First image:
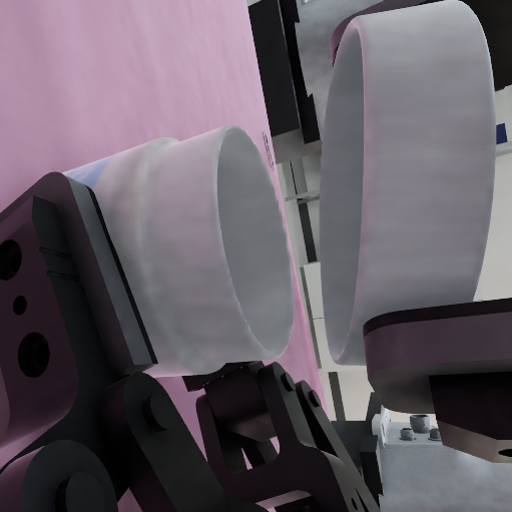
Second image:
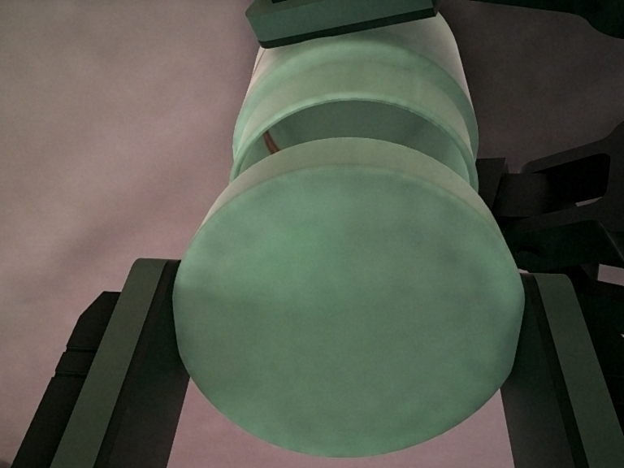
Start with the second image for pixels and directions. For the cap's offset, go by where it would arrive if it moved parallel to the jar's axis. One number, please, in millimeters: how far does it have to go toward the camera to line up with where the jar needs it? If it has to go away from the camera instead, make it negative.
+6.5 mm
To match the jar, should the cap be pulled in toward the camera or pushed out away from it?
Pulled in
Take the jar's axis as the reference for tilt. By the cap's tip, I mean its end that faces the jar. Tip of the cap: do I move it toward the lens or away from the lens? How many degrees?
Toward the lens, 17°
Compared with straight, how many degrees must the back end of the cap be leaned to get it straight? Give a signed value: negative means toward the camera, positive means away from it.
+17°
